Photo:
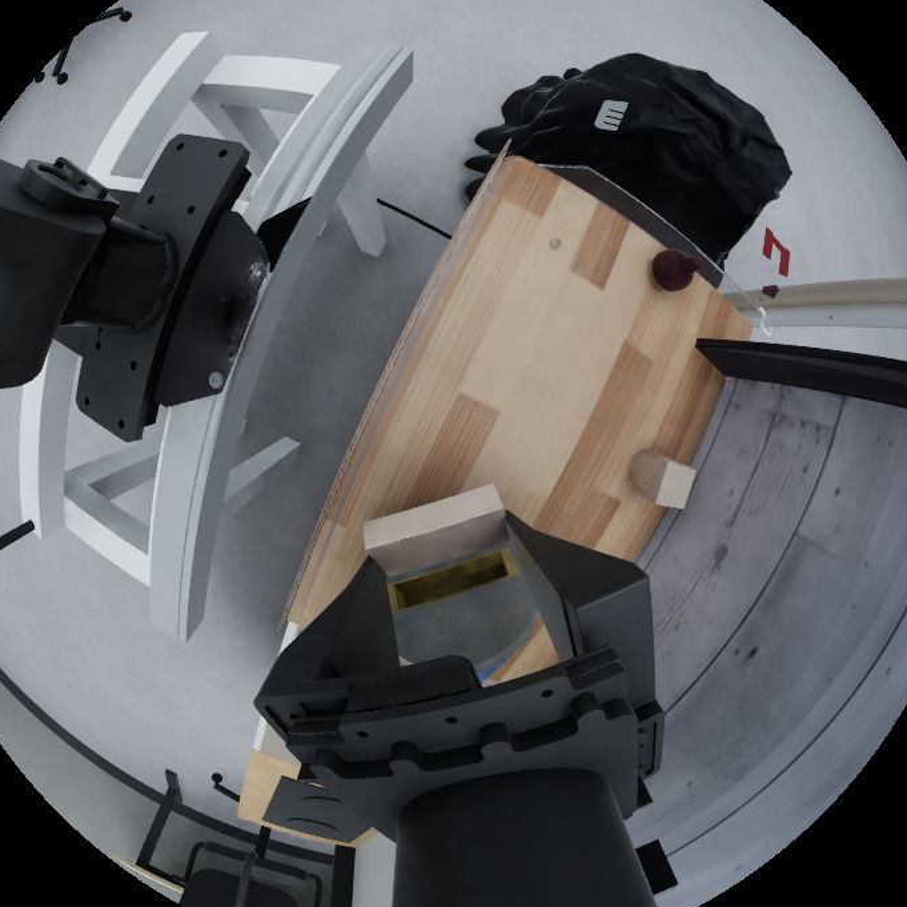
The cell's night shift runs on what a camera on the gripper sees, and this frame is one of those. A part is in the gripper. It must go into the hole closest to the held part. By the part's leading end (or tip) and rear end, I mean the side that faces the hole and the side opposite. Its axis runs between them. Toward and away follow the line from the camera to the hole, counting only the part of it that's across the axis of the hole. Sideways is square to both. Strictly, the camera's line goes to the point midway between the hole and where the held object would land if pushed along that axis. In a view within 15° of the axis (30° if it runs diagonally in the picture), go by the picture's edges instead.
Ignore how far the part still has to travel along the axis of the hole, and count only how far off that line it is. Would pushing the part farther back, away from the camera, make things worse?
Yes
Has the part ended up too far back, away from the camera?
Yes
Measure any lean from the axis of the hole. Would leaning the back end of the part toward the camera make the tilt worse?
No
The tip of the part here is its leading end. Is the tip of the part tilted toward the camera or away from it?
toward
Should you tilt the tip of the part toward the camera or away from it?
away
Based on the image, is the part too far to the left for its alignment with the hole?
No
